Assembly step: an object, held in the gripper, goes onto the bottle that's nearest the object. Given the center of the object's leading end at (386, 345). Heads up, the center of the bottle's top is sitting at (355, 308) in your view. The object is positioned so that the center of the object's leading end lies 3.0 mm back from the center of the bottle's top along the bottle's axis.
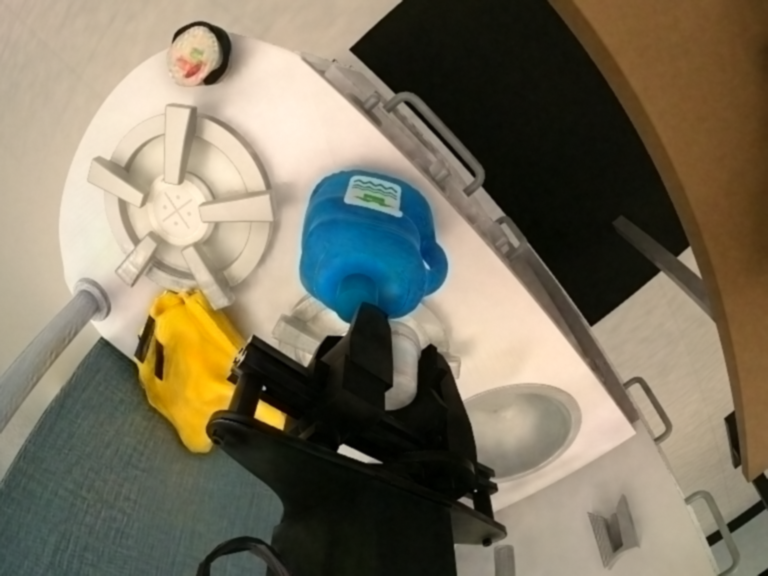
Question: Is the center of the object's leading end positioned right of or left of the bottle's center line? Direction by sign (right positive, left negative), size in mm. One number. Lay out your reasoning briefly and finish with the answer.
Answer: Leading end at (386, 345), bottle at (355, 308)
Gap along the axis ≈ 3.0 mm
Pushed straight on, it lands at (386, 340)
Its miss has a component of 33.0 px right
Scale that way ≈ 2.71 px/mm
Offset = 33.0 / 2.71 = 12.2 mm
Answer: +12.2
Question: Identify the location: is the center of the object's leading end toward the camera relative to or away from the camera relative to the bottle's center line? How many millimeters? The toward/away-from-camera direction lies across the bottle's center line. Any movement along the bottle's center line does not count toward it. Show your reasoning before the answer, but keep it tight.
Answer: Leading end at (386, 345), bottle at (355, 308)
Gap along the axis ≈ 3.0 mm
Pushed straight on, it lands at (386, 340)
Its miss has a component of 30.2 px away from the camera
Scale that way ≈ 2.2 px/mm
Offset = 30.2 / 2.2 = 13.7 mm
Answer: away, 13.7 mm
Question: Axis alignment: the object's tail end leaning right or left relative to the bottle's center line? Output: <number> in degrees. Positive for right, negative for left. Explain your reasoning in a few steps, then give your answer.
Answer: Leading end at (386, 345)
20 mm back along its center line: (388, 384)
If it were straight, that would be at (386, 382)
The difference has a component of 1.9 px right
At about 2.99 px/mm, that's 1.9 / 2.99 = 0.6 mm
Its tail end leans asin(0.6 / 20) = 2° that way, so its leading end points left
Answer: +2
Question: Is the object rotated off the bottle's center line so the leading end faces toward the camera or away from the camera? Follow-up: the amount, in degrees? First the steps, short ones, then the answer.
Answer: If it were straight, the object would be seen about 39° from end-on
It's seen about 42° from end-on
Its tail end leans 42 - 39 = 3° away from the camera, so its leading end points toward the camera
Answer: toward, 3°
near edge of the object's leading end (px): (389, 319)
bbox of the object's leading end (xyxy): [353, 319, 420, 368]
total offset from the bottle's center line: 18.4 mm
